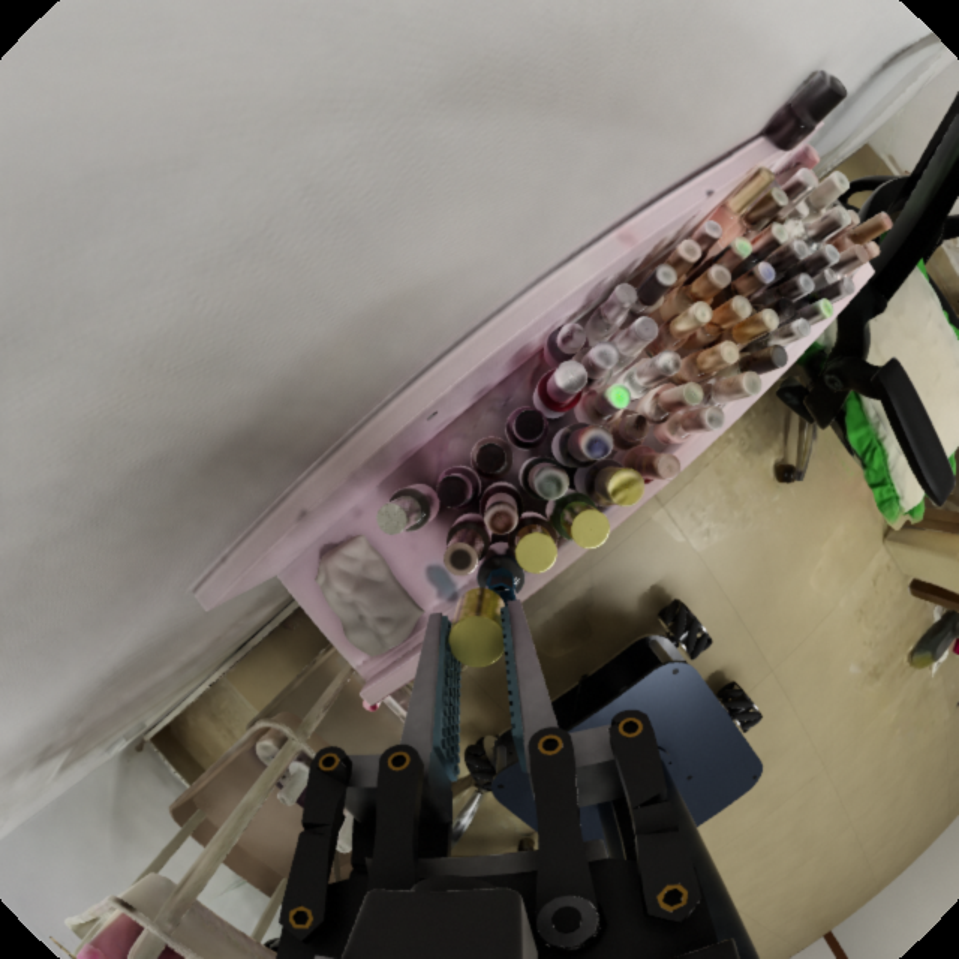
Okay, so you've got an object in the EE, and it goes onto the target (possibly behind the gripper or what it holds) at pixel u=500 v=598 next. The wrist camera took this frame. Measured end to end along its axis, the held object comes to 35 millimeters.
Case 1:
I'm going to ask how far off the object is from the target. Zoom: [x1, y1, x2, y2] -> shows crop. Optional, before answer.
[420, 510, 570, 660]
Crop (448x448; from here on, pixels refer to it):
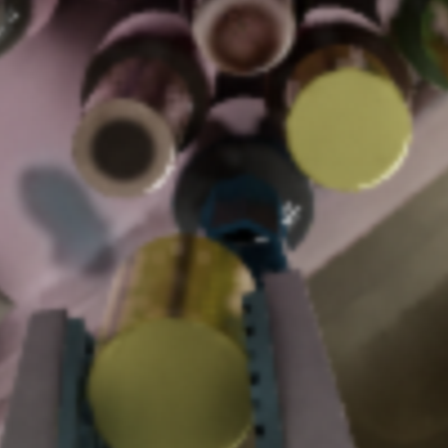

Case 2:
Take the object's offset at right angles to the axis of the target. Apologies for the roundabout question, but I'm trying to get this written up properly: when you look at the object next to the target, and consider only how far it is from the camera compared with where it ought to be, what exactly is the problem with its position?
It's too close to the camera

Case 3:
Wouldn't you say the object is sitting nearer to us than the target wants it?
Yes

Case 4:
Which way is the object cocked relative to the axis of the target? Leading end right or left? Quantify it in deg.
1° left

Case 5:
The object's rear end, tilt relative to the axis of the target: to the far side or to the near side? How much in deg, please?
1° to the near side

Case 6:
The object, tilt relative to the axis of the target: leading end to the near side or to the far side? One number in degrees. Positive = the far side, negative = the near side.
1

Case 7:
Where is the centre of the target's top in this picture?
[242, 264]

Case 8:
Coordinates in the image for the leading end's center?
[183, 302]

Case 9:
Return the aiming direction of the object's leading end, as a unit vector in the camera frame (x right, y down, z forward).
[0.04, -0.03, 1.00]

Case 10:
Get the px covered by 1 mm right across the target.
5.9

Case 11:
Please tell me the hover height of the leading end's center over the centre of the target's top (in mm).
35.8

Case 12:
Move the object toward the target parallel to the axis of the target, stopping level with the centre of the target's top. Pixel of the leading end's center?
[193, 231]

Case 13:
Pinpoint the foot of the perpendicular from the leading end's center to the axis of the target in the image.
[240, 340]

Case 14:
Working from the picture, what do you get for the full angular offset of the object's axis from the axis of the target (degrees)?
1
